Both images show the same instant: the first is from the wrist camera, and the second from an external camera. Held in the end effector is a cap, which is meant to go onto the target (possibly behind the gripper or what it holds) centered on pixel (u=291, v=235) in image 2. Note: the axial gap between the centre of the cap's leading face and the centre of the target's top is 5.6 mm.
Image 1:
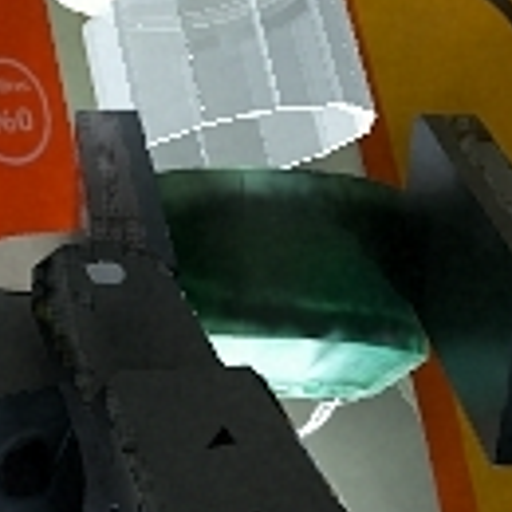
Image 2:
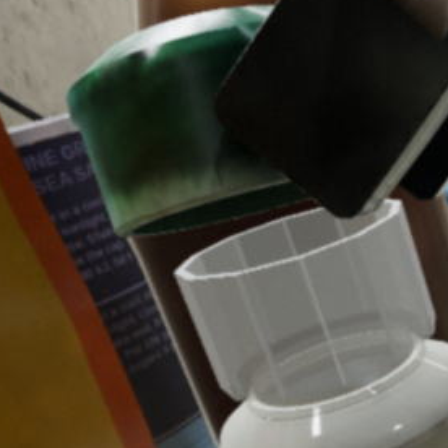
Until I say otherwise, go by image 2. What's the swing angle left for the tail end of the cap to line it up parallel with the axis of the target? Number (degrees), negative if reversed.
2

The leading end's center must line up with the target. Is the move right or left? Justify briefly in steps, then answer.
Leading end at (259, 203), target at (291, 235)
Gap along the axis ≈ 5.6 mm
Pushed straight on, it lands at (273, 240)
Its miss has a component of 18.5 px left
Scale that way ≈ 7.04 px/mm
Offset = 18.5 / 7.04 = 2.6 mm
So: Right

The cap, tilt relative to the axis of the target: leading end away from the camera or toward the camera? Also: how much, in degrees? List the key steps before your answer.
If it were straight, the cap would be seen about 82° from end-on
It's seen about 95° from end-on
Its tail end leans 95 - 82 = 13° away from the camera, so its leading end points toward the camera
So: Toward, 13°

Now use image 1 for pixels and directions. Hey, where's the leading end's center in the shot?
(253, 197)

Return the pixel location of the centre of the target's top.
(241, 149)

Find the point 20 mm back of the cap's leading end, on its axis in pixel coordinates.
(255, 363)

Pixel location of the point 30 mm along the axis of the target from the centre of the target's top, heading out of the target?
(300, 396)

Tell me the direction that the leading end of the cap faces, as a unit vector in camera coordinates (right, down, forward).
[0.04, -0.94, 0.33]

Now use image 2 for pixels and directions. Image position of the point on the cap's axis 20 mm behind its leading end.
(215, 63)

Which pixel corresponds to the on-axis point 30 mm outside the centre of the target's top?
(216, 22)

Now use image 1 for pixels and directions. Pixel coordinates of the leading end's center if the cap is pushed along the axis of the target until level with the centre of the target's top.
(243, 153)
